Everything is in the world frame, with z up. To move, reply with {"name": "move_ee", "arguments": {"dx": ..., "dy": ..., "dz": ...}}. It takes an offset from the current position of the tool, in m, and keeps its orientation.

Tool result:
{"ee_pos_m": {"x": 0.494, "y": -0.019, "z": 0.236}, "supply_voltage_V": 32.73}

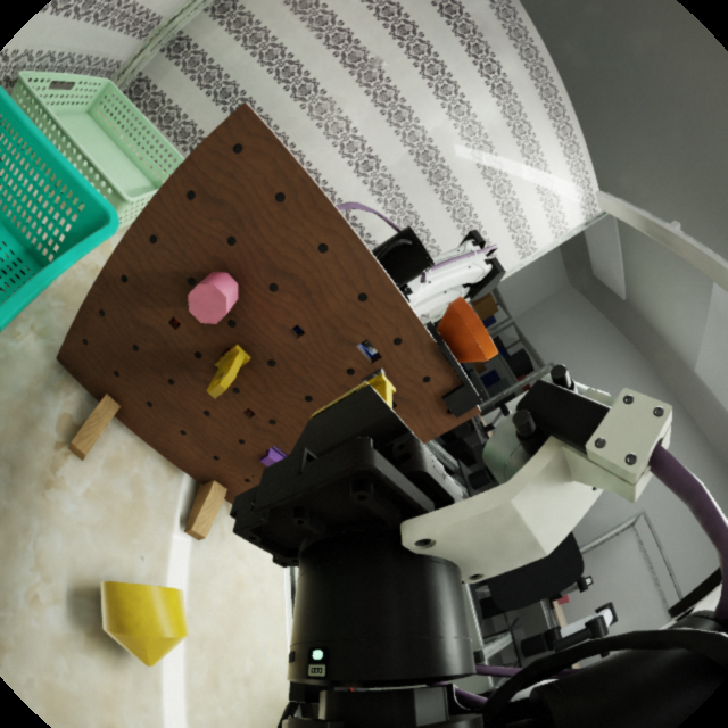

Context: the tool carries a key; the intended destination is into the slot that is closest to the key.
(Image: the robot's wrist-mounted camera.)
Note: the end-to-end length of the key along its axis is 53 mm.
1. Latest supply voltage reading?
32.73 V
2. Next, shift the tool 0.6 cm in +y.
{"name": "move_ee", "arguments": {"dx": 0.000, "dy": 0.006, "dz": 0.000}}
